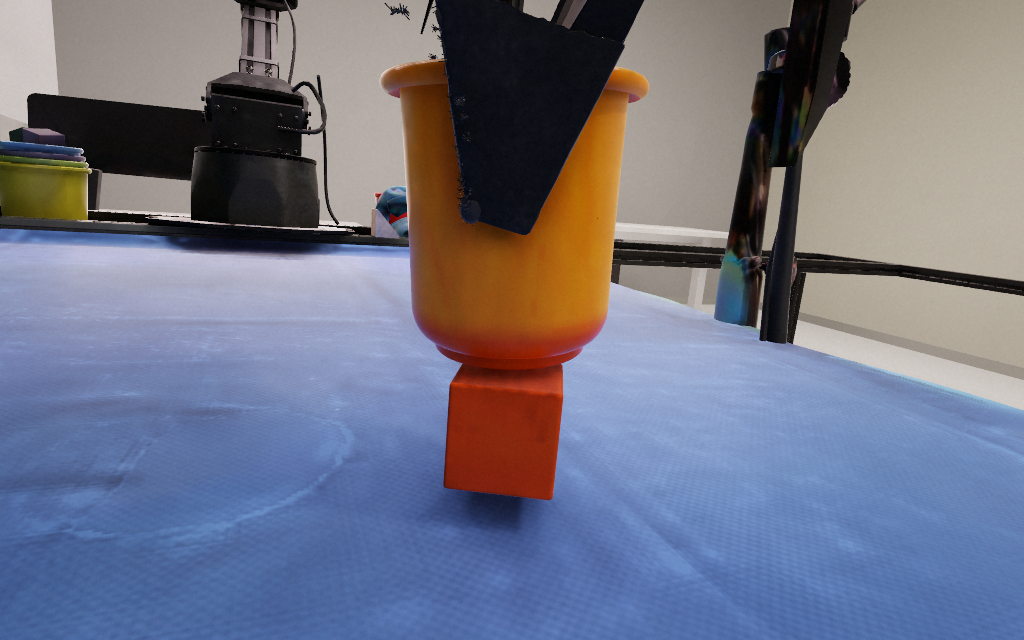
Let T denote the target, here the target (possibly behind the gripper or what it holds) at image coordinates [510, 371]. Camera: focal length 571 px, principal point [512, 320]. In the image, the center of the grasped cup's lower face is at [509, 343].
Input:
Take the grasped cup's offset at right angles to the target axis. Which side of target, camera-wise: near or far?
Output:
Far.
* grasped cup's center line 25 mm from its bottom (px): [511, 247]
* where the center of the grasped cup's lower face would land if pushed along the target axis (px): [508, 355]
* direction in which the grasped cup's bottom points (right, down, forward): [-0.02, 0.96, 0.28]

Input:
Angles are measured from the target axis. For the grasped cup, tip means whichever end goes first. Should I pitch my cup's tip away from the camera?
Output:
No.

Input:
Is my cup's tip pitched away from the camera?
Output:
Yes.
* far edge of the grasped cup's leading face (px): [511, 322]
